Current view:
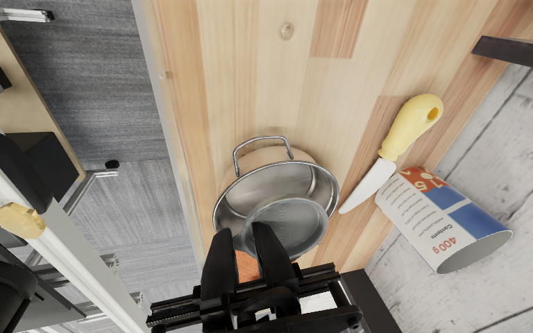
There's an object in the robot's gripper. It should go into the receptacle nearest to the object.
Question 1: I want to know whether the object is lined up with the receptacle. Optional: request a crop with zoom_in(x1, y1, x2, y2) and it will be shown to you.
zoom_in(150, 50, 400, 300)
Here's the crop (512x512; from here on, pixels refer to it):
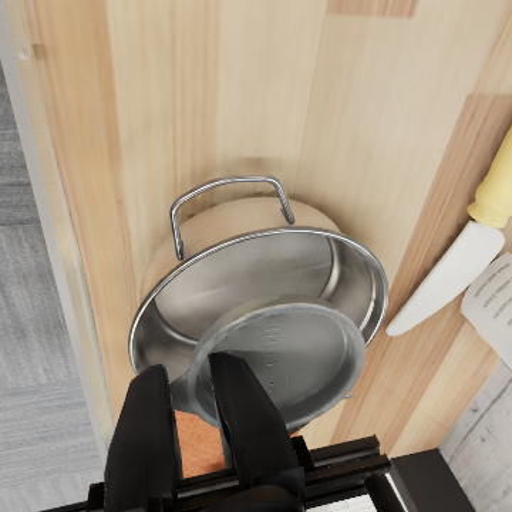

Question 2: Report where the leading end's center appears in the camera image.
(272, 358)

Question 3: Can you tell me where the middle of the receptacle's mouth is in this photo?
(265, 336)

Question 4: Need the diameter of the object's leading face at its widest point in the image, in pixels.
168

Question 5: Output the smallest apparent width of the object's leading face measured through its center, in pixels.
112

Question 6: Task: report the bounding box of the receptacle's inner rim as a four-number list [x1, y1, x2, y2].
[135, 234, 384, 409]

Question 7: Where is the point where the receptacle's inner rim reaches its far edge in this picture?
(287, 398)

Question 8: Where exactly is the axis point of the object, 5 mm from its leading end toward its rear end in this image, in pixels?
(276, 369)

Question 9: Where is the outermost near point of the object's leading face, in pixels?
(251, 299)

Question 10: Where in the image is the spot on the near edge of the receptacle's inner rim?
(233, 245)

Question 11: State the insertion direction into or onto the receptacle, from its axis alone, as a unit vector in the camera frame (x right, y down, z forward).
[-0.23, -0.60, 0.77]

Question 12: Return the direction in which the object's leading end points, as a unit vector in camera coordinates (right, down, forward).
[-0.20, -0.52, 0.83]

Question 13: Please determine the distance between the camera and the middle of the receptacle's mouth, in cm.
15.8 cm

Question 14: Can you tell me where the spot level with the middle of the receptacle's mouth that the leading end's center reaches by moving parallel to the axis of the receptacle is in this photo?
(268, 345)

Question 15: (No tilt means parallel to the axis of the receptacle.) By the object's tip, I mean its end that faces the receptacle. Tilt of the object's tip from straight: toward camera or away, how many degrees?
Away, 6°

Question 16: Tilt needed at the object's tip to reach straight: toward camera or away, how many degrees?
Toward, 6°

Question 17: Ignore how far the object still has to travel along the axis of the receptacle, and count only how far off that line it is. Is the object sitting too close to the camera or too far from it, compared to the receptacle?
Too far

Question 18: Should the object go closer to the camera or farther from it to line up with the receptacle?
Closer
